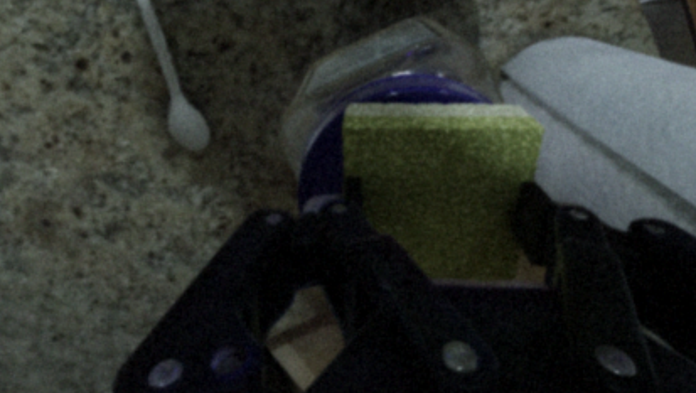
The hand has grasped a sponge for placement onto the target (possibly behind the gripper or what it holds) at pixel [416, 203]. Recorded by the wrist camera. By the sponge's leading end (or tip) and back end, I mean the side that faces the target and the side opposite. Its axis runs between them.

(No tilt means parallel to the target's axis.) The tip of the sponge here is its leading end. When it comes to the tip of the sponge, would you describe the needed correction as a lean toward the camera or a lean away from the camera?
Away
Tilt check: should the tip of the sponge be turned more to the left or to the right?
left
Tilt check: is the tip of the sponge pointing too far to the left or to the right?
right
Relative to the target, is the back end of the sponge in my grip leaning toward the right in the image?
No
